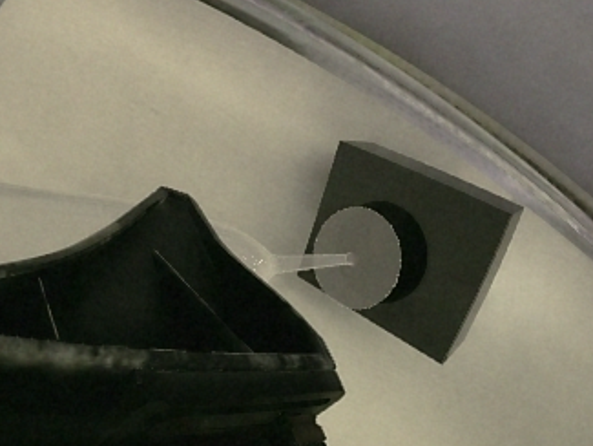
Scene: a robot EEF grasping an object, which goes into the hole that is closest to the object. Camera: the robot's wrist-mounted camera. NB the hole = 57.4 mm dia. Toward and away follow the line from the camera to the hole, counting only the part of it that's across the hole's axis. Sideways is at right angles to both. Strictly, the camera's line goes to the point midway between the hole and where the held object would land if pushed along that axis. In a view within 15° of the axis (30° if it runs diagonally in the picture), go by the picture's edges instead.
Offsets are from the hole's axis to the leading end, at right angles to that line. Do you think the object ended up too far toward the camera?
No

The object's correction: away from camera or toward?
Toward the camera.

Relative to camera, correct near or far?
Near

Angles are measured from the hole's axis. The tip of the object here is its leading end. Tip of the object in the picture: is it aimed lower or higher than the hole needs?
lower
